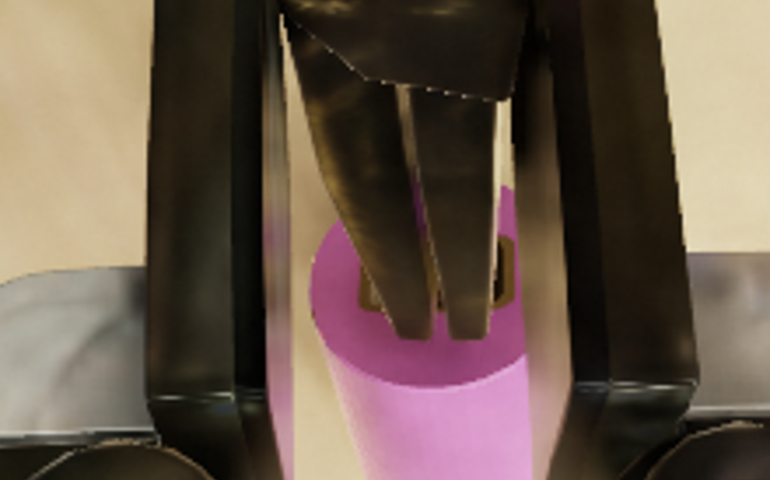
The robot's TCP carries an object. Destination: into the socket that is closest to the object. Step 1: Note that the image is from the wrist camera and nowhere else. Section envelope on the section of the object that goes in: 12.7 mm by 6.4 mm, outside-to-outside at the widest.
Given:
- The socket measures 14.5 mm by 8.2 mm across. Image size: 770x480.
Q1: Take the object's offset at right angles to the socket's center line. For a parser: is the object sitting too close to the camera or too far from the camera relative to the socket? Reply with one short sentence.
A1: It is too close to the camera.
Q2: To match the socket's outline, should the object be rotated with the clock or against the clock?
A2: against
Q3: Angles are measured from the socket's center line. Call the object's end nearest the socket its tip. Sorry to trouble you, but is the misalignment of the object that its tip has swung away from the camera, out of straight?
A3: Yes
